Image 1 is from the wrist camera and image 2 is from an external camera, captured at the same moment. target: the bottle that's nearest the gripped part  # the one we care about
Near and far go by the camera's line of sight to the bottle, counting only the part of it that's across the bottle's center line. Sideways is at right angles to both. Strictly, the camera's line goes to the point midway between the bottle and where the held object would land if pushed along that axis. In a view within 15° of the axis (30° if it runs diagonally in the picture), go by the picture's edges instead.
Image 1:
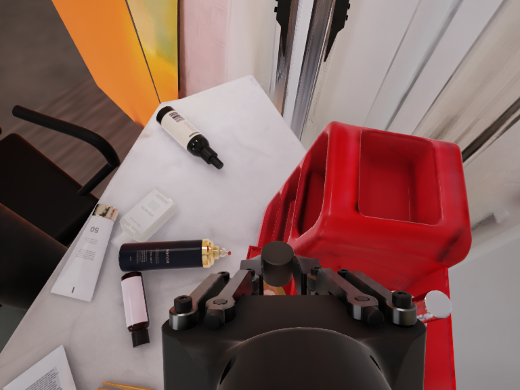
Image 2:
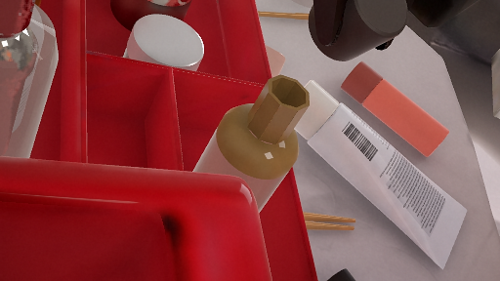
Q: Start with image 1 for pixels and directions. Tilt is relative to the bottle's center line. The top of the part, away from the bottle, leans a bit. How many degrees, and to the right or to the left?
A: 3° to the left
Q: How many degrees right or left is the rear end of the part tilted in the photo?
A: 3° left.
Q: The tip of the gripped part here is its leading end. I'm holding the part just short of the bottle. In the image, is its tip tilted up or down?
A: Down
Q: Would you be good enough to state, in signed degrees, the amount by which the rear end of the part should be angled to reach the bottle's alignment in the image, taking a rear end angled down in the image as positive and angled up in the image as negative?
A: +24°
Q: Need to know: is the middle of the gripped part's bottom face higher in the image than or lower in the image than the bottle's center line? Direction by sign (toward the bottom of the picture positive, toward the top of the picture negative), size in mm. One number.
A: -6
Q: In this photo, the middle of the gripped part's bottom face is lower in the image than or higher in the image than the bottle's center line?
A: higher
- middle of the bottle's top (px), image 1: (269, 293)
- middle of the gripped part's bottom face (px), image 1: (277, 274)
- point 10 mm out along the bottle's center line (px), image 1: (269, 291)
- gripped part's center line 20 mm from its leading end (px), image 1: (277, 255)
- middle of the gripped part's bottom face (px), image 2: (334, 30)
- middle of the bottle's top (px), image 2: (289, 92)
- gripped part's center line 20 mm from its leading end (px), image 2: (375, 6)
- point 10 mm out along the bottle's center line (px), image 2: (301, 73)
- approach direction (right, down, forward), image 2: [-0.38, 0.62, 0.68]
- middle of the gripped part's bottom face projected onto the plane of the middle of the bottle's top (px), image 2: (286, 104)
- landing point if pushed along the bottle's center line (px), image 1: (273, 286)
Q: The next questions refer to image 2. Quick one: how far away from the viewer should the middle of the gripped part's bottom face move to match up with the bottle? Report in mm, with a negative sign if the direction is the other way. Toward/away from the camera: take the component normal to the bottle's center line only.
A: 7
